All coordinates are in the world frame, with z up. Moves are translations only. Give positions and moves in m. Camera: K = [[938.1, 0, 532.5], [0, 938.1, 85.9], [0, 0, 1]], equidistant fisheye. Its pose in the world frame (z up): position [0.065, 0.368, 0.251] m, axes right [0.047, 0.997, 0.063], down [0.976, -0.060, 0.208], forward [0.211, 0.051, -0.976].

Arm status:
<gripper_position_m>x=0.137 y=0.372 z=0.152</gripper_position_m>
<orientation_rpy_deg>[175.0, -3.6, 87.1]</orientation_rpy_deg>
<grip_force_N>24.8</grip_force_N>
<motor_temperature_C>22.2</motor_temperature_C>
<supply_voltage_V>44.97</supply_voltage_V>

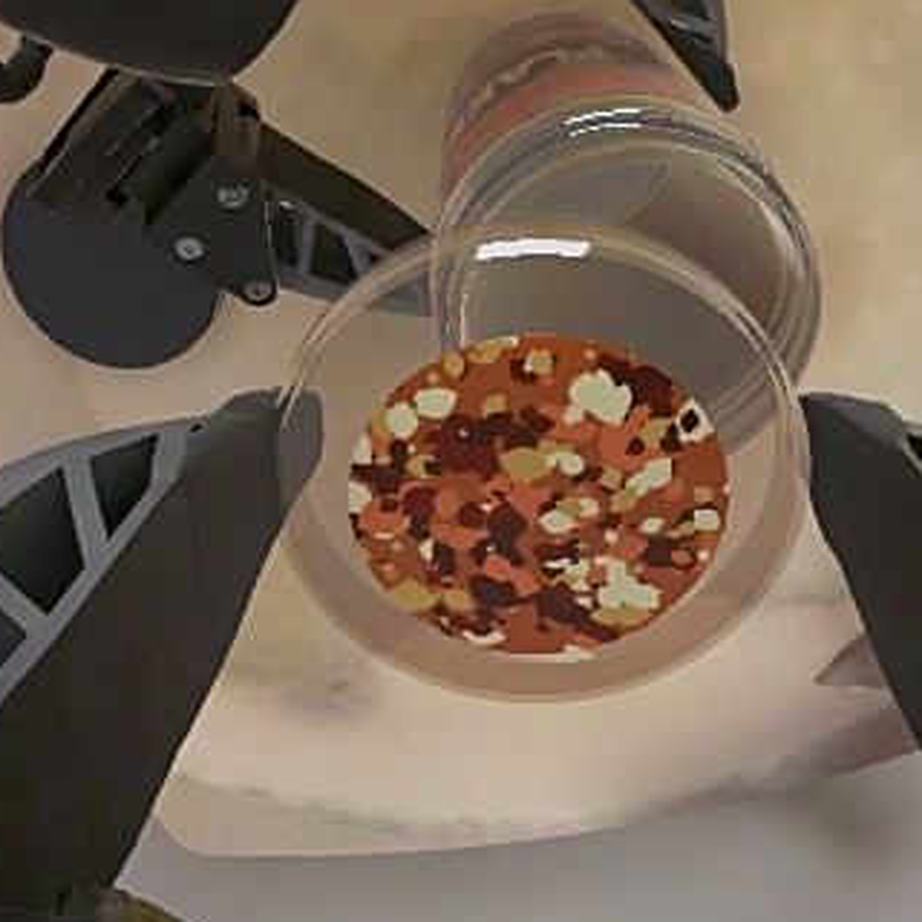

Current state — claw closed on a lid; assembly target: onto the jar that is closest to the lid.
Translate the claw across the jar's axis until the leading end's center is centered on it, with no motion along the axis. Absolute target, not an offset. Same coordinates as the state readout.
x=0.133 y=0.389 z=0.152
